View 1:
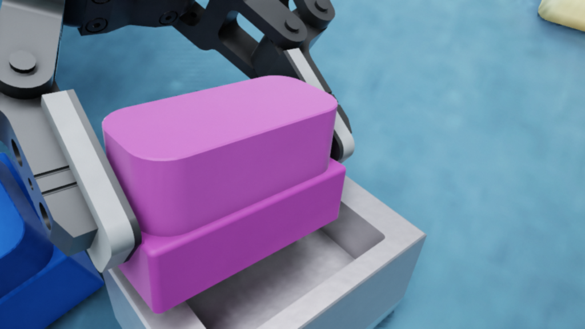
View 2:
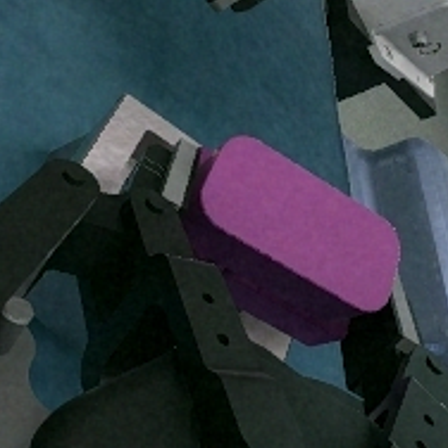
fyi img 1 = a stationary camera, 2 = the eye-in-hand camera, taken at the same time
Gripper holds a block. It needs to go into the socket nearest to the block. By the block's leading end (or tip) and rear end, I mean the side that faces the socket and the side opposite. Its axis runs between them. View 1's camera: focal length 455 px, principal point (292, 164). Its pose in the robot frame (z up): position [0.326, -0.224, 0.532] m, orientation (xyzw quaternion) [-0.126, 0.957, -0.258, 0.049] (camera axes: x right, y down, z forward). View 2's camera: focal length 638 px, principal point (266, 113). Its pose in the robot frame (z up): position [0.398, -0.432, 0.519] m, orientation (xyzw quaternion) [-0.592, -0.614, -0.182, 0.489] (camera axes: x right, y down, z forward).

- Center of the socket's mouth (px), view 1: (280, 252)
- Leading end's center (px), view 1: (228, 230)
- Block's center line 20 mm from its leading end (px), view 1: (229, 172)
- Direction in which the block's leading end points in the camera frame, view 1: [-0.09, 0.85, 0.51]
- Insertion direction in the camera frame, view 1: [-0.07, 0.78, 0.62]
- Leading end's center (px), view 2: (244, 255)
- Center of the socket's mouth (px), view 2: (206, 219)
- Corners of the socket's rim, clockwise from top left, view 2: (147, 127), (295, 230), (267, 313), (100, 206)
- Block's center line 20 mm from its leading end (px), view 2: (274, 240)
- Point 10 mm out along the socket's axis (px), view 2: (222, 210)
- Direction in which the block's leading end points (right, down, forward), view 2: [-0.45, 0.41, 0.80]
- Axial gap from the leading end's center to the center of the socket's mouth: 10.1 mm
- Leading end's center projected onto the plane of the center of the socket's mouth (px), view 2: (228, 263)
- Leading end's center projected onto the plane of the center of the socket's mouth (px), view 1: (229, 253)

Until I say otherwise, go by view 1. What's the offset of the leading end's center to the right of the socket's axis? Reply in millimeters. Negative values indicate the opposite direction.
-15.8

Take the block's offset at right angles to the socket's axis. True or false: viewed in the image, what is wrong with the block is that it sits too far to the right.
False

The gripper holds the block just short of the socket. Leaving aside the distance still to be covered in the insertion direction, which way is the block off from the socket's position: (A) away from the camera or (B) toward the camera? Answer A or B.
B

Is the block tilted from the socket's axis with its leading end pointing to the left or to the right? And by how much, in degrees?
Left, 1°

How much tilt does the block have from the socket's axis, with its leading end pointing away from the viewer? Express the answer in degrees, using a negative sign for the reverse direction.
-7

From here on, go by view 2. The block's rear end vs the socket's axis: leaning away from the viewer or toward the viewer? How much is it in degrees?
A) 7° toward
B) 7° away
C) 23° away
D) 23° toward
A

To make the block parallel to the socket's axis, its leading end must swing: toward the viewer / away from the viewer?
Toward
